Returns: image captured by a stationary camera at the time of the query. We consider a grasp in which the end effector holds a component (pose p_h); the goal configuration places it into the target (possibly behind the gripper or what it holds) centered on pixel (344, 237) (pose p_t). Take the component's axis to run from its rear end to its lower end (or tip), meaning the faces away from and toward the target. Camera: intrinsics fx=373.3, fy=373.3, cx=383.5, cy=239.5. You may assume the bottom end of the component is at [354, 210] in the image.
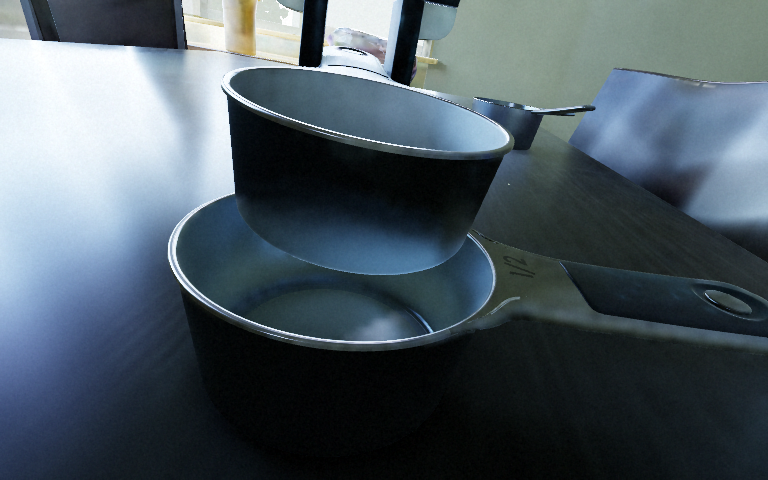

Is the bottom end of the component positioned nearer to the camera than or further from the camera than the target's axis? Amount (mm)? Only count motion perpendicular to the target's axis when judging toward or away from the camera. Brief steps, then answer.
Lower end at [354, 210], target at [344, 237]
Gap along the axis ≈ 4.8 mm
Pushed straight in, it lands at [352, 228]
Its miss has a component of 9.2 px further from the camera
Scale that way ≈ 1.8 px/mm
Offset = 9.2 / 1.8 = 5.1 mm
So: 5.1 mm further

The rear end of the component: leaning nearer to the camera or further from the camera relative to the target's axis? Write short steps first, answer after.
Lower end at [354, 210]
20 mm back along its center line: [369, 129]
If it were straight, that would be at [366, 126]
The difference has a component of 1.3 px nearer to the camera
At about 0.83 px/mm, that's 1.3 / 0.83 = 1.6 mm
Its rear end leans asin(1.6 / 20) = 5° that way, so its lower end points further from the camera
So: Nearer

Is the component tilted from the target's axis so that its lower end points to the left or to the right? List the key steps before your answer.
Lower end at [354, 210]
20 mm back along its center line: [369, 129]
If it were straight, that would be at [366, 126]
The difference has a component of 3.7 px to the right
At about 4.62 px/mm, that's 3.7 / 4.62 = 0.8 mm
Its rear end leans asin(0.8 / 20) = 2° that way, so its lower end points to the left
So: Left

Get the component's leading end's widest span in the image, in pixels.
228

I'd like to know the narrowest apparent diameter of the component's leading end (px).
106

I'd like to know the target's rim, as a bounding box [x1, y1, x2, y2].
[176, 185, 490, 340]

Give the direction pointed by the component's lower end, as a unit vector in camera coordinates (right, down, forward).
[-0.20, 0.84, 0.50]

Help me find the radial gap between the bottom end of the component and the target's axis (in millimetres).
5.4
